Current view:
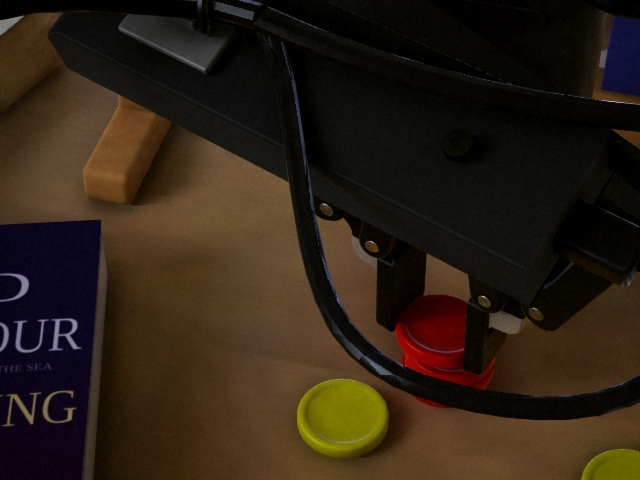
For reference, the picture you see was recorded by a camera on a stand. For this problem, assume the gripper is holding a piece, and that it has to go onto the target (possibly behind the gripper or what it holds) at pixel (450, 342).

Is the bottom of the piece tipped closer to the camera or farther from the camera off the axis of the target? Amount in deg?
3 deg closer
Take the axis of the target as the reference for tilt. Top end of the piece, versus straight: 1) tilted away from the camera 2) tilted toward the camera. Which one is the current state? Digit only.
1
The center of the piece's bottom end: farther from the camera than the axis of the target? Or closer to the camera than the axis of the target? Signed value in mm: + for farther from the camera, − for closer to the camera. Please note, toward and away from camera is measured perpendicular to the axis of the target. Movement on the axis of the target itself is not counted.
-4
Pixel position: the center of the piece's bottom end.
(440, 336)
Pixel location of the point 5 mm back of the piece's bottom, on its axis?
(442, 326)
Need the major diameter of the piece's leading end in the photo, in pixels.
91
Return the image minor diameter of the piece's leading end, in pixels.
64
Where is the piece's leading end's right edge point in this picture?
(486, 343)
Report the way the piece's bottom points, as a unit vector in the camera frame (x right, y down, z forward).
[-0.07, 0.75, 0.66]
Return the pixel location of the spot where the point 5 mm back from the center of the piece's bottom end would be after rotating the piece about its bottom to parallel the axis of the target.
(441, 326)
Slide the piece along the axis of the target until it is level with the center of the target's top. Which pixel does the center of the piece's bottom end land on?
(439, 349)
